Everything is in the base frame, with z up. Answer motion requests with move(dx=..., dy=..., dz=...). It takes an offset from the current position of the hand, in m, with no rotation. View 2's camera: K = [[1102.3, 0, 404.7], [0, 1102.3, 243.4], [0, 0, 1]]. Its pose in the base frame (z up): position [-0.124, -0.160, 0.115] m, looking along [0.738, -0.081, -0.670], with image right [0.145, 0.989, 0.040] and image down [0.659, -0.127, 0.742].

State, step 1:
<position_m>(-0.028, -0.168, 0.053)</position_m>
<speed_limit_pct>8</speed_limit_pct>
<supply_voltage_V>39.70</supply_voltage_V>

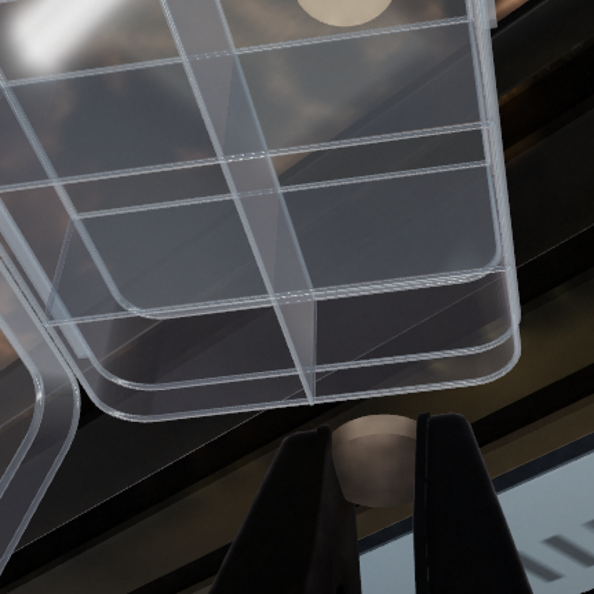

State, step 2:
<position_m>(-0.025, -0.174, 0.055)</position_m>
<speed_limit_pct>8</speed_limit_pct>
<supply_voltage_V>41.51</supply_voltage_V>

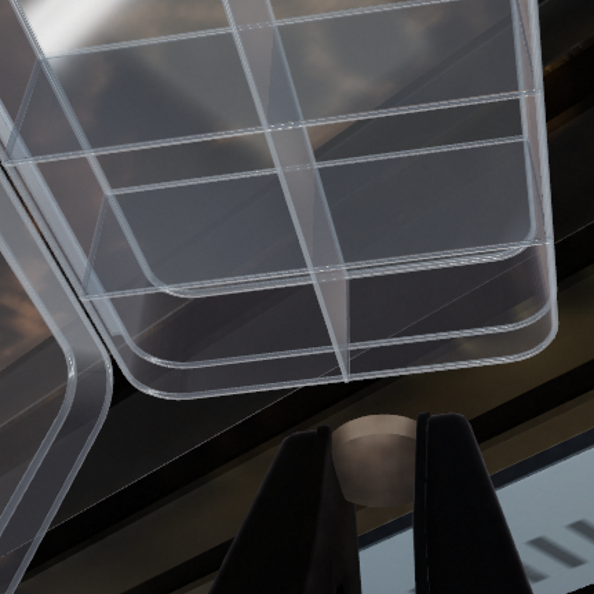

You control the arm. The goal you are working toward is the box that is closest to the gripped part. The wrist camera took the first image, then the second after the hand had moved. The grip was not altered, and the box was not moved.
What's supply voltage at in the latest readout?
41.51 V
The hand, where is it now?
(-0.025, -0.174, 0.055)
